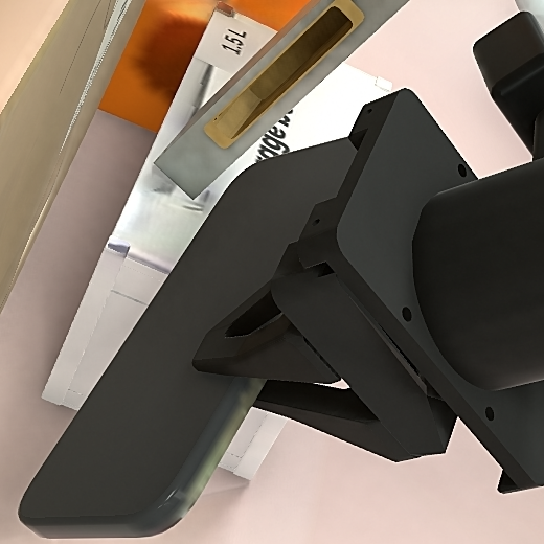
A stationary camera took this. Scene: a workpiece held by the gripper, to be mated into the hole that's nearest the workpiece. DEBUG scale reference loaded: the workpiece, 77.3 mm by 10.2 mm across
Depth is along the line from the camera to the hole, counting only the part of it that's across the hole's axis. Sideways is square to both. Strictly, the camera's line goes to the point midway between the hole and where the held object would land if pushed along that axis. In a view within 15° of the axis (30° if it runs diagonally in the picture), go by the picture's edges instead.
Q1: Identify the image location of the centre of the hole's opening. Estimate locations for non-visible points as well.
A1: [280, 75]
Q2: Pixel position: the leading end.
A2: [319, 153]
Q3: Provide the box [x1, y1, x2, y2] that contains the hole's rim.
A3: [211, 3, 355, 141]
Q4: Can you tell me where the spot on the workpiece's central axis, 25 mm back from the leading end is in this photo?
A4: [290, 201]
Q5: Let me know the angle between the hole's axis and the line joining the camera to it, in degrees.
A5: 33
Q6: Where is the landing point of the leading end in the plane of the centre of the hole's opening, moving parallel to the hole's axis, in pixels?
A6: [354, 101]
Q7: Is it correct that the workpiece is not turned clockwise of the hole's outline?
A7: No
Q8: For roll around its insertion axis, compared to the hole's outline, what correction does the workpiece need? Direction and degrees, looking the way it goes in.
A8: Counterclockwise 16°
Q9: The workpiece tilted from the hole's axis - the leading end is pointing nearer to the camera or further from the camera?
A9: nearer
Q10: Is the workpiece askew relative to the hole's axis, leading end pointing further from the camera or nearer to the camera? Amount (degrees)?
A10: 18° nearer
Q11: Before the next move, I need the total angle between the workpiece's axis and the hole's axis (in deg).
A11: 18
